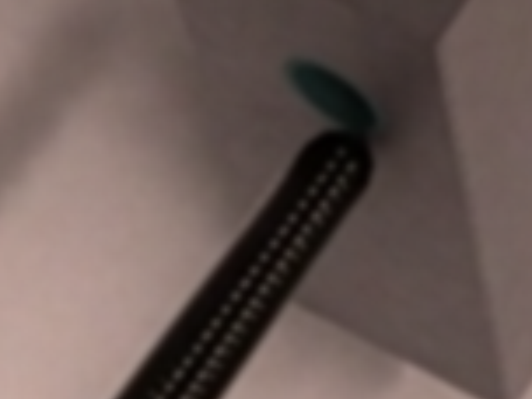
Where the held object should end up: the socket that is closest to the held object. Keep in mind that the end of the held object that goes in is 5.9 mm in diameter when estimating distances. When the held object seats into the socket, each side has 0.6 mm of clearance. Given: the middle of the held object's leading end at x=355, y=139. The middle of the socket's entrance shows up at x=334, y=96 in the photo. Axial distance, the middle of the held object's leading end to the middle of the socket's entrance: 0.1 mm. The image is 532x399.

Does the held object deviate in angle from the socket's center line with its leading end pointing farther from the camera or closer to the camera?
farther

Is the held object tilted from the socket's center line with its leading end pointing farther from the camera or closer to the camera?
farther

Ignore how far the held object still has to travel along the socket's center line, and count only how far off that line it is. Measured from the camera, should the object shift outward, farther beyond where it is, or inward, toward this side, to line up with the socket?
Inward

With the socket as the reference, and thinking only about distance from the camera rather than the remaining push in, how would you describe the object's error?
Further from the camera than the target

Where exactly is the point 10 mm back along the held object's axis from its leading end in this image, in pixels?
x=282, y=241

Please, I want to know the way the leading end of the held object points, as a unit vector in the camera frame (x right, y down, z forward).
[0.58, -0.74, 0.33]

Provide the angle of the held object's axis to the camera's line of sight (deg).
64

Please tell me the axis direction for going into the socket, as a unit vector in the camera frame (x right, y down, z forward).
[0.58, -0.77, 0.26]

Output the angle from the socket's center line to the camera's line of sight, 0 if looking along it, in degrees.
68

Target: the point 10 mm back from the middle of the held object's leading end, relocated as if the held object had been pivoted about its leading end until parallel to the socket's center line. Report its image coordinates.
x=280, y=245

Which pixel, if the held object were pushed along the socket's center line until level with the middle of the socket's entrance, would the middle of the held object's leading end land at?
x=356, y=138
